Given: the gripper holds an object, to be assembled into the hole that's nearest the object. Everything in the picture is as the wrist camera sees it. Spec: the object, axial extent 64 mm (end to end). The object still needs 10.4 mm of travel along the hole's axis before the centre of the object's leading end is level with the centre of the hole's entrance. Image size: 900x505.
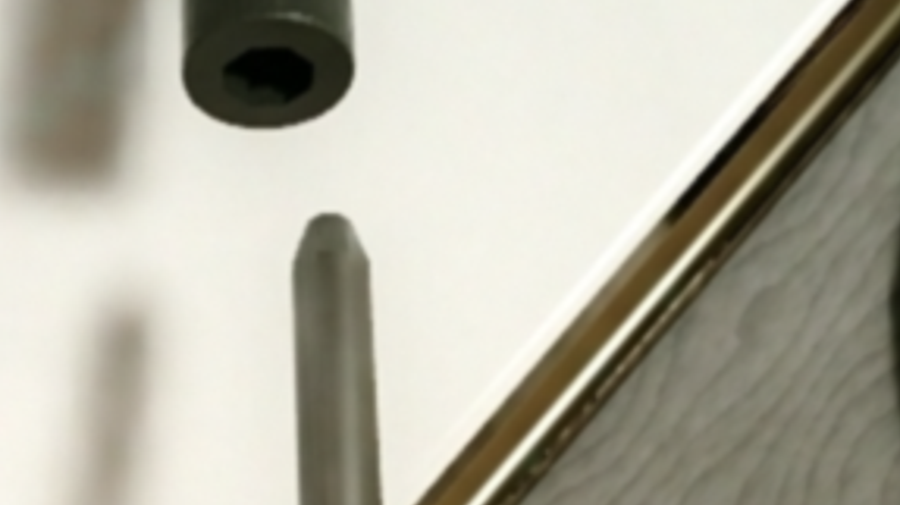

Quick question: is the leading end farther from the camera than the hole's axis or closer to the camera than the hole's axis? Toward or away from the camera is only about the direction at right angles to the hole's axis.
farther
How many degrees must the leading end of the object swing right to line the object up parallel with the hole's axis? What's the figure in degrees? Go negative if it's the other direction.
0
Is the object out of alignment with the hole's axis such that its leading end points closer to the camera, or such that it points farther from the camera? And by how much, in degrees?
1° farther
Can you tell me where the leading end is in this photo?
[327, 222]
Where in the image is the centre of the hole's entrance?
[268, 77]
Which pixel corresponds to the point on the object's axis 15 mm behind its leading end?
[333, 369]
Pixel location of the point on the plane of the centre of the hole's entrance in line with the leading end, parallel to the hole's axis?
[323, 126]
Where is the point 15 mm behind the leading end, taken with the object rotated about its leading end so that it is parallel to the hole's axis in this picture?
[334, 370]
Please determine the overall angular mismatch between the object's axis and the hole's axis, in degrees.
1
